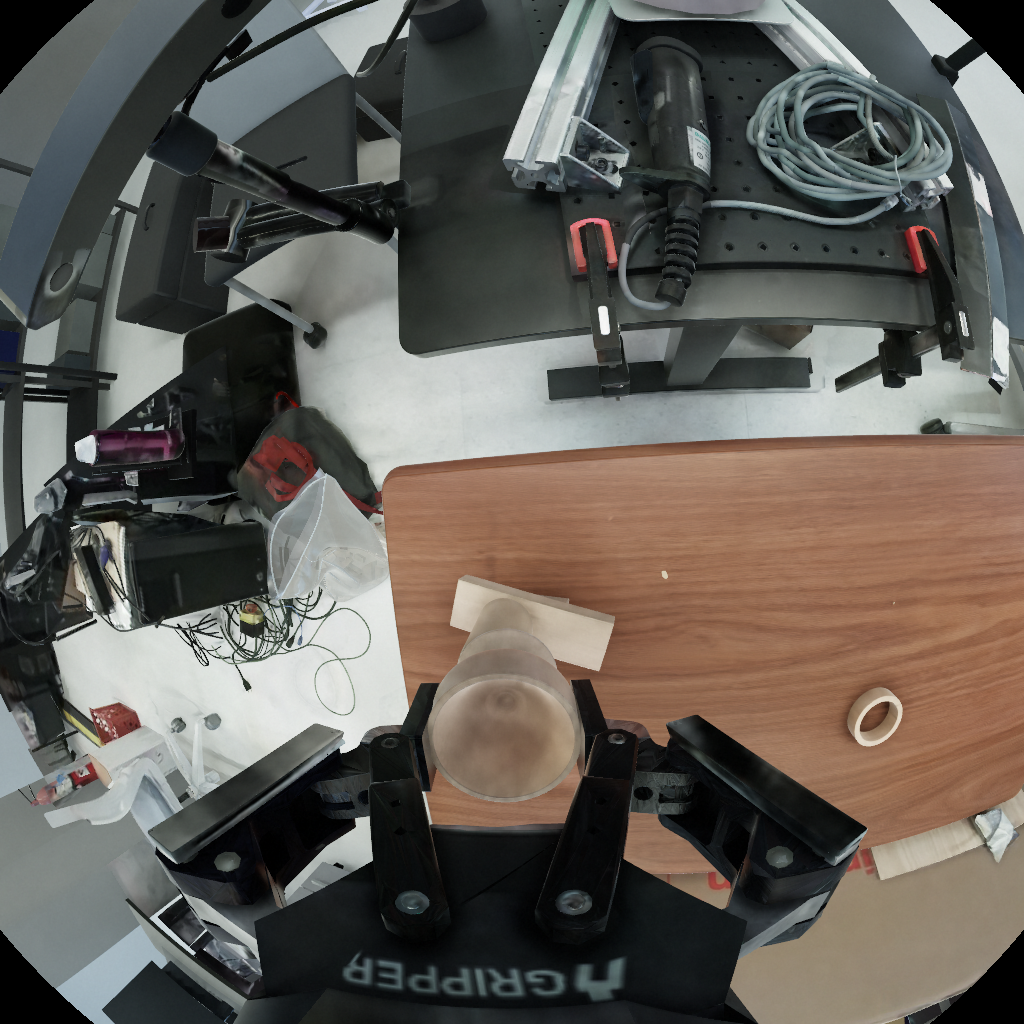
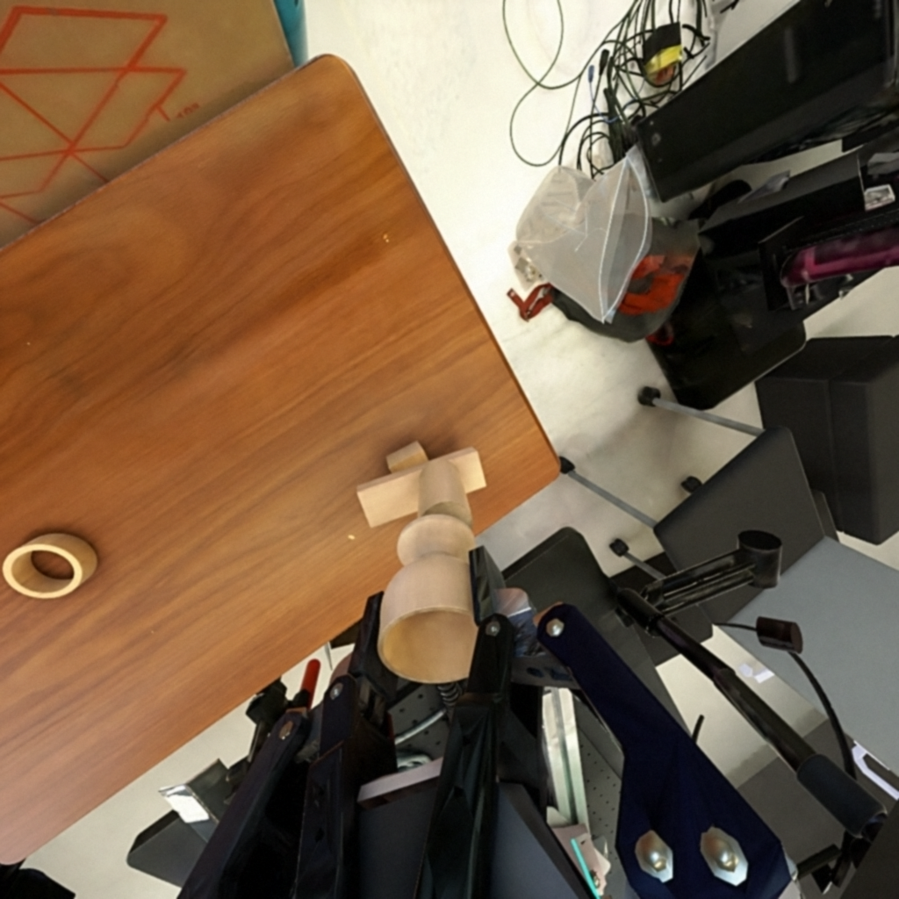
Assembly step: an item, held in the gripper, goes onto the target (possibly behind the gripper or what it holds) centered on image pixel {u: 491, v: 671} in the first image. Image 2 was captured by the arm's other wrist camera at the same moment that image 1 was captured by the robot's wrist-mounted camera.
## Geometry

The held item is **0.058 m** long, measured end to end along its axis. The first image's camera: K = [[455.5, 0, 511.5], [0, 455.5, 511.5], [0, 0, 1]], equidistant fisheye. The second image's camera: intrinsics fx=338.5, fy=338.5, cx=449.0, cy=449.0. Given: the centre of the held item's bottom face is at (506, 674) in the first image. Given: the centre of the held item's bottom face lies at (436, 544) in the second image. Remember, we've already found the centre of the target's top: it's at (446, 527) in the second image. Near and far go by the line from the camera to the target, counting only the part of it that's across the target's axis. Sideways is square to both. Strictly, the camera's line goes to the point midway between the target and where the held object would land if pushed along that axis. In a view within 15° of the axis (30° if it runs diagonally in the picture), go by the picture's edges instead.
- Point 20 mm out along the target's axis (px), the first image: (475, 692)
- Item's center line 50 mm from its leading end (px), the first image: (503, 731)
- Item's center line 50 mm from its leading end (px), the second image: (438, 630)
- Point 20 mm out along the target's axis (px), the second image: (455, 546)
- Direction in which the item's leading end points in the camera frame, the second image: [-0.05, -0.44, 0.89]
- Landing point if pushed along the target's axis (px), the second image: (434, 538)
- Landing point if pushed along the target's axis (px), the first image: (510, 669)

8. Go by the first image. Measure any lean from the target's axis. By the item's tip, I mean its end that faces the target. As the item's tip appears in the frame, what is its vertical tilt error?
Tip tilted down

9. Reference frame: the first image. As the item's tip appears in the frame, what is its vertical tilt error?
Tip tilted down

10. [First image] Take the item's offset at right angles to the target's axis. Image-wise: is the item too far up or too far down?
Too far up

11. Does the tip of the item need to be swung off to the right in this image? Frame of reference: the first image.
Yes.
